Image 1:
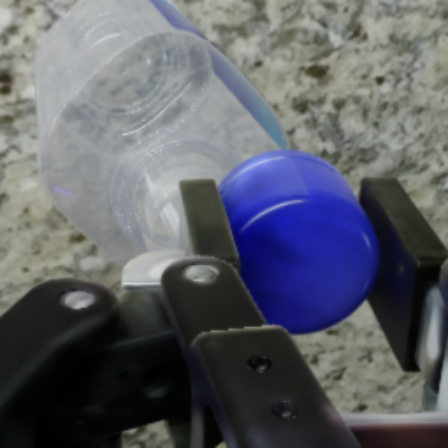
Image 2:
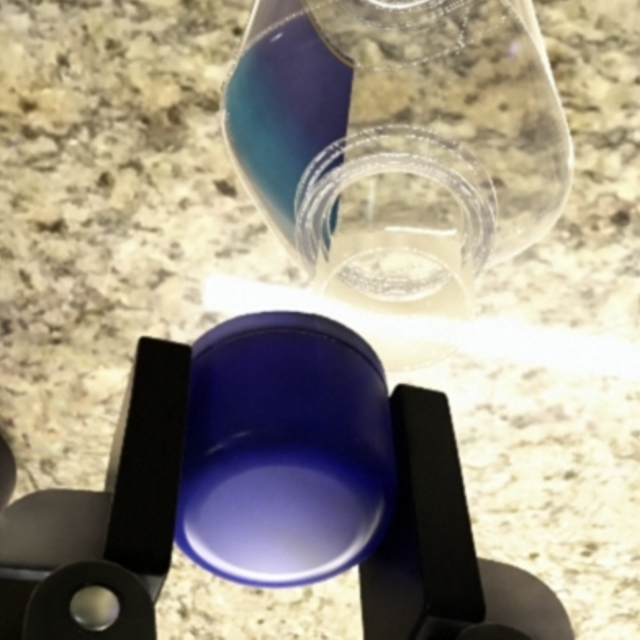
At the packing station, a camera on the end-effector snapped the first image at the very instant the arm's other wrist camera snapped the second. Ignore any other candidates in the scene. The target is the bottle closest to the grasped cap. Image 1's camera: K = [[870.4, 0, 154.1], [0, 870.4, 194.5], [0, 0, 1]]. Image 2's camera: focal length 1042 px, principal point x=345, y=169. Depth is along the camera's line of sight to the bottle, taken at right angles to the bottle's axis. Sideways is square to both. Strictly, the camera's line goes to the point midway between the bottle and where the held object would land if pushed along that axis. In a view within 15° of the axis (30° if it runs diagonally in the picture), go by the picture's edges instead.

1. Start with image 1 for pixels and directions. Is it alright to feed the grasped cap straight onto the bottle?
Not yet. Tilt the grasped cap's rear end 6 degrees right, pivoting on its leading end. Shift the grasped cap 0.0164 m left and 0.0009 m farther from the camera. Then push it straight on.
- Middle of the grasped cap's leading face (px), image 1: x=280, y=219
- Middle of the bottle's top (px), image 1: x=200, y=233
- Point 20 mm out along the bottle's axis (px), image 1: x=219, y=273
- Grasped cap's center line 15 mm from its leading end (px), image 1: x=294, y=251
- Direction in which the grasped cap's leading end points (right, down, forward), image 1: [-0.04, -0.39, 0.92]
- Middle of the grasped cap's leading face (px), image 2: x=280, y=392
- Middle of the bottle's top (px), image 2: x=393, y=309
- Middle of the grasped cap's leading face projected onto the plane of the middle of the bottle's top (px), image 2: x=290, y=327
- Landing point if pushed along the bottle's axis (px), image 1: x=262, y=194
